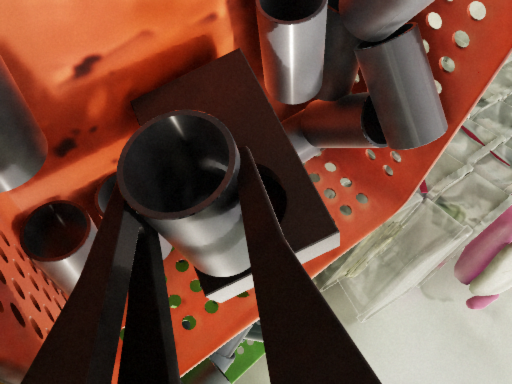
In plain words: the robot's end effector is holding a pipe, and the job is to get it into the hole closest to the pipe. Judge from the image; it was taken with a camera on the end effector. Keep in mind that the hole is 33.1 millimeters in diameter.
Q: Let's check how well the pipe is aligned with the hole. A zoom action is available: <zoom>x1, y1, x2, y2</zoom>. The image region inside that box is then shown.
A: <zoom>130, 120, 380, 370</zoom>
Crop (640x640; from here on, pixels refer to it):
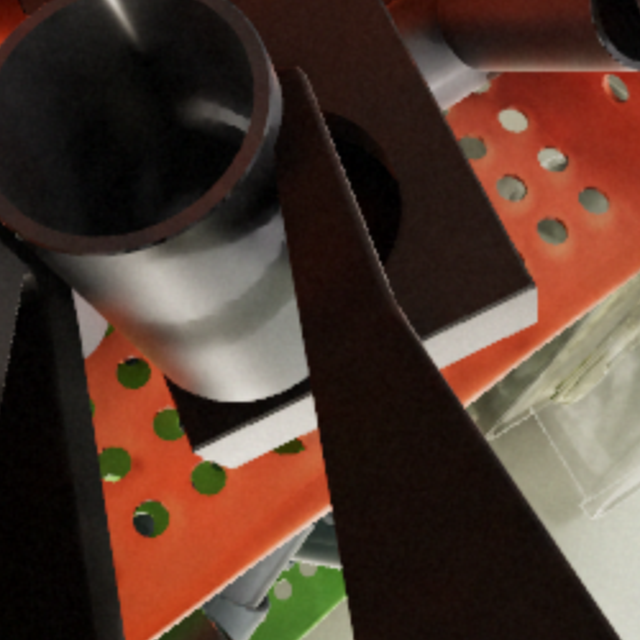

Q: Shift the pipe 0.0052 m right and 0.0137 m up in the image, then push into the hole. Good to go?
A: Not yet. Swing the pipe's back end 5 deg down in the image, pivoting on its leading end. Then make that move, and slide it straight in.
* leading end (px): (242, 293)
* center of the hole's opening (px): (288, 210)
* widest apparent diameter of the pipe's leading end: 222 px
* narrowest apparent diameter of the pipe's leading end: 202 px
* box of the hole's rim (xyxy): [180, 107, 400, 320]
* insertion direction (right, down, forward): [0.18, 0.33, 0.93]
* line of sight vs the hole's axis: 22 deg
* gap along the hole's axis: 0.0059 m
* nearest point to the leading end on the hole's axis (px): (280, 198)
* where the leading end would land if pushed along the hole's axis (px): (252, 303)
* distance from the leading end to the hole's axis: 0.0146 m
